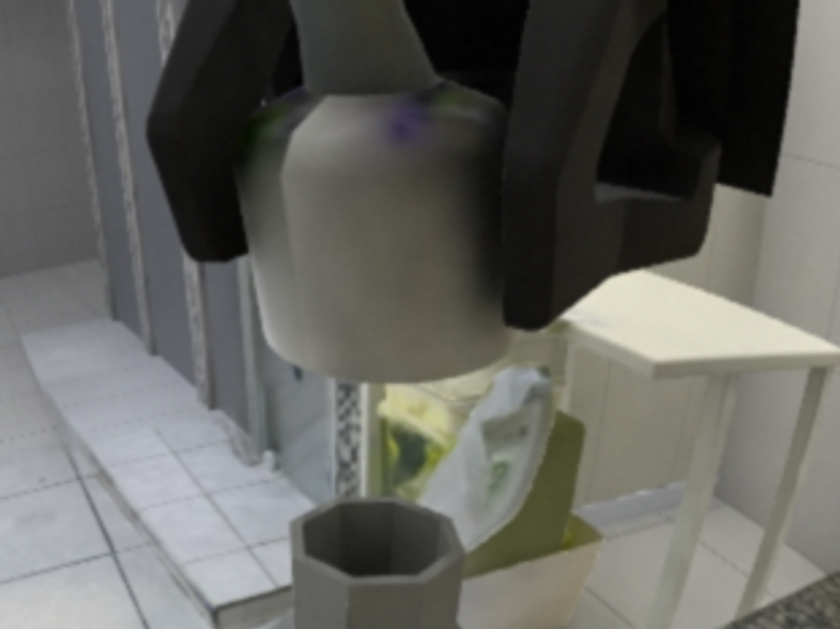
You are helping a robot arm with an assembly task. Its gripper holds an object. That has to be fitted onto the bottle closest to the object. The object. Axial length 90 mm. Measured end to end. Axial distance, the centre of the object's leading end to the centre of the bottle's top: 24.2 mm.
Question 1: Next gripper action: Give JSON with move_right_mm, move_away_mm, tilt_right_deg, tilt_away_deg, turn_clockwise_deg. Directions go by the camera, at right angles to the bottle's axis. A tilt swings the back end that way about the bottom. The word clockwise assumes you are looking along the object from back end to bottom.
{"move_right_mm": -1.2, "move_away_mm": -1.4, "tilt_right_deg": 3, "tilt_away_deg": 14, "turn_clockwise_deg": 0}
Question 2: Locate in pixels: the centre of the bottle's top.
[375, 536]
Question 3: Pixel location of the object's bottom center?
[392, 315]
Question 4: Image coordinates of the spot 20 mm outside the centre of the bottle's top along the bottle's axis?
[380, 360]
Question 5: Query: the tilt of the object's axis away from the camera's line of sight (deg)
62 deg
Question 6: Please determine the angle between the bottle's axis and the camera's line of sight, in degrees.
59 deg
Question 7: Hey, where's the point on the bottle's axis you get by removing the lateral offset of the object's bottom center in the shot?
[380, 318]
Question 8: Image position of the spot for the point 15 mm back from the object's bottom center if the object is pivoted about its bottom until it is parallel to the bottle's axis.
[390, 162]
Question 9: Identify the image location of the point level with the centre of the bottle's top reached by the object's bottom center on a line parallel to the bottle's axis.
[386, 530]
